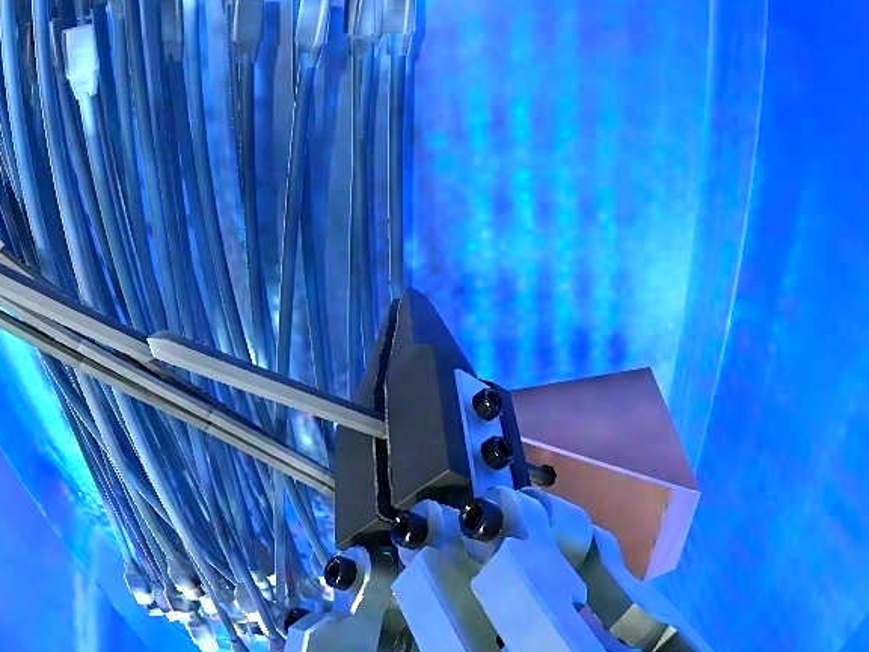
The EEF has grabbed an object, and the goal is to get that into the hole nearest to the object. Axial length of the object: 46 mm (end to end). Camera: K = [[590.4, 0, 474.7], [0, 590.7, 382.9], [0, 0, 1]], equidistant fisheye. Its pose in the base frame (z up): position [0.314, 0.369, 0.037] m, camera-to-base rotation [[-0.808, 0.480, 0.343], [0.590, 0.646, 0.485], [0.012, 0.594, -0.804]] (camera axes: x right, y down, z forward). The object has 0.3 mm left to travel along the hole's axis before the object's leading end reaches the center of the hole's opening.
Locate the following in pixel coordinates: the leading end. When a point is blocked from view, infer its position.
(537, 474)

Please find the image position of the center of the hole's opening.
(545, 476)

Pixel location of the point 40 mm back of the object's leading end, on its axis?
(403, 432)

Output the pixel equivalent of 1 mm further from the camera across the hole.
4.0

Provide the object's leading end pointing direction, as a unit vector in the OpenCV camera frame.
[0.66, 0.30, 0.69]

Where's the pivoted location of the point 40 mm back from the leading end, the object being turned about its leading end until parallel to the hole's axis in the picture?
(431, 459)

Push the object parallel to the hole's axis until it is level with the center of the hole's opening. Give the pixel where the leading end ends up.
(537, 475)

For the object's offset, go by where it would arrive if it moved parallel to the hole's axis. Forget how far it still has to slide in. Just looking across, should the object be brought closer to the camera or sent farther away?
closer

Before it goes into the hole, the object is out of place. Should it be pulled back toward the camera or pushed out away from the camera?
Pulled back

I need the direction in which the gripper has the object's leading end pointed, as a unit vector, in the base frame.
[-0.16, 0.92, -0.37]

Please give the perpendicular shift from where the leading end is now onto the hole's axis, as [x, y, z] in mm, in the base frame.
[-1.7, 0.5, 0.9]

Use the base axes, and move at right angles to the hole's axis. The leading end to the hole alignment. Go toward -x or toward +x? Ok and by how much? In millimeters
-x, 1.7 mm

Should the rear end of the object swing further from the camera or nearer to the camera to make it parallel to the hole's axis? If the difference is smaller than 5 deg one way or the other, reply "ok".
Nearer

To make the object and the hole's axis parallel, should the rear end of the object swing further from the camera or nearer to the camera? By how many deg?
Nearer, 11.1 deg

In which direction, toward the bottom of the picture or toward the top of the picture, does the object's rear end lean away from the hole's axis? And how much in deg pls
Up, 5.6 deg

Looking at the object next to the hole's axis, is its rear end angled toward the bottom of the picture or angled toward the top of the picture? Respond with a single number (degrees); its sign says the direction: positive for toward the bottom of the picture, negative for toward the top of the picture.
-5.6

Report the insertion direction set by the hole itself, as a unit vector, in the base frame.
[-0.05, 0.84, -0.54]
